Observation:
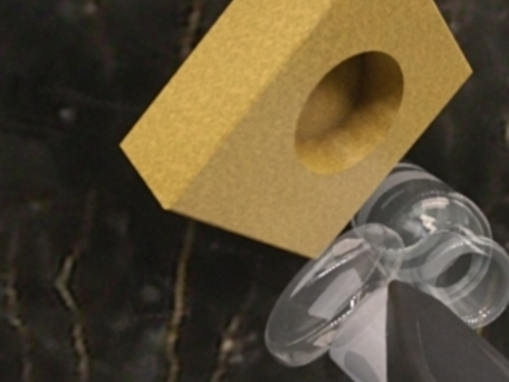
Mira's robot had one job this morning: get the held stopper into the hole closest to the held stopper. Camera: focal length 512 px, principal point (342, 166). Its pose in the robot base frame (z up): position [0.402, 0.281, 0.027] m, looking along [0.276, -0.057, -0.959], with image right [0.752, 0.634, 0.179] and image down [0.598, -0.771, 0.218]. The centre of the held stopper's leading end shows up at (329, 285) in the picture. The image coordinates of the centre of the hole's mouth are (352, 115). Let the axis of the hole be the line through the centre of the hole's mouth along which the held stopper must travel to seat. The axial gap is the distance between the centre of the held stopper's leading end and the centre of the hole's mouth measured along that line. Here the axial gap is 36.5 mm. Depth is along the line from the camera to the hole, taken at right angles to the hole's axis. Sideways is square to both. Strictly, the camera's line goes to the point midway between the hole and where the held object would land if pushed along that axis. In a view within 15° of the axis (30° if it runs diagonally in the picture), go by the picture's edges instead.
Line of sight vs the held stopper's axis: 69°
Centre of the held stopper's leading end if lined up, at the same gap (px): (445, 188)
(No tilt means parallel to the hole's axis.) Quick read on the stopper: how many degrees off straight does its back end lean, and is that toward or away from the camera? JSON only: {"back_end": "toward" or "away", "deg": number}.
{"back_end": "away", "deg": 6}
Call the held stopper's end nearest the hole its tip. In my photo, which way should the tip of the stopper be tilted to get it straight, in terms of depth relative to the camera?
Away from the camera
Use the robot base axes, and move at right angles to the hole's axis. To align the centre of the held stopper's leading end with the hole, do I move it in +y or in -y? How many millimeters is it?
+y, 34 mm
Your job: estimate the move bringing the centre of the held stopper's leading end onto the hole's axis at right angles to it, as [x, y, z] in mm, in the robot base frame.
[11.1, 33.9, -9.1]
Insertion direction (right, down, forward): [-0.61, -0.55, 0.57]
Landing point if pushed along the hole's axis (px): (247, 192)
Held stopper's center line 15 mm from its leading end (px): (376, 333)
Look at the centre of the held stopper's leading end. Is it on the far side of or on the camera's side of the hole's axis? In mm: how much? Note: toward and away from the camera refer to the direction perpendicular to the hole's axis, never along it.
Camera's side, 10 mm
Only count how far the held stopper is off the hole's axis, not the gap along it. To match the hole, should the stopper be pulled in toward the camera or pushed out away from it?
Pushed out
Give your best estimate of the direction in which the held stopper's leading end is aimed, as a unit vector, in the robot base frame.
[-0.71, -0.02, -0.70]
